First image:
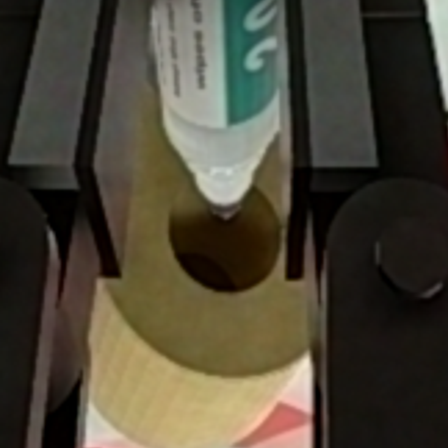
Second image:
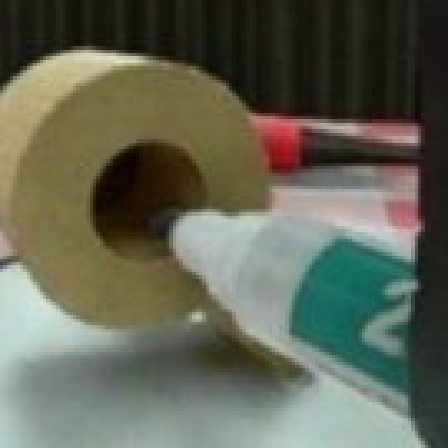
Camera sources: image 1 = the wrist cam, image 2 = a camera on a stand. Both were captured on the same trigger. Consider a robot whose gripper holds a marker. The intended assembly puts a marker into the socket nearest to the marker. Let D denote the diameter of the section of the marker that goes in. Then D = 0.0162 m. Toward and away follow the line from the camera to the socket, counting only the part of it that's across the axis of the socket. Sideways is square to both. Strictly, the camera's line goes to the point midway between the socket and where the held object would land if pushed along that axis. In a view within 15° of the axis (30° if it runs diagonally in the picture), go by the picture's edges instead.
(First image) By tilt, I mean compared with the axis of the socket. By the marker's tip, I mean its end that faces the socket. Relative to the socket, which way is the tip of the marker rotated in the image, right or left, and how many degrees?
Right, 14 degrees

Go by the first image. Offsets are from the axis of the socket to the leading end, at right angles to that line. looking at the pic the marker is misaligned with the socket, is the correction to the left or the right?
to the right

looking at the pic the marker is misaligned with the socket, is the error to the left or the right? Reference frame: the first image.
to the left

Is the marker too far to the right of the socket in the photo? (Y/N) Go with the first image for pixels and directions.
N

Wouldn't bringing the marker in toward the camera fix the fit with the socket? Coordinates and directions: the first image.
Yes

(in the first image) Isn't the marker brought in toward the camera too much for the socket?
No
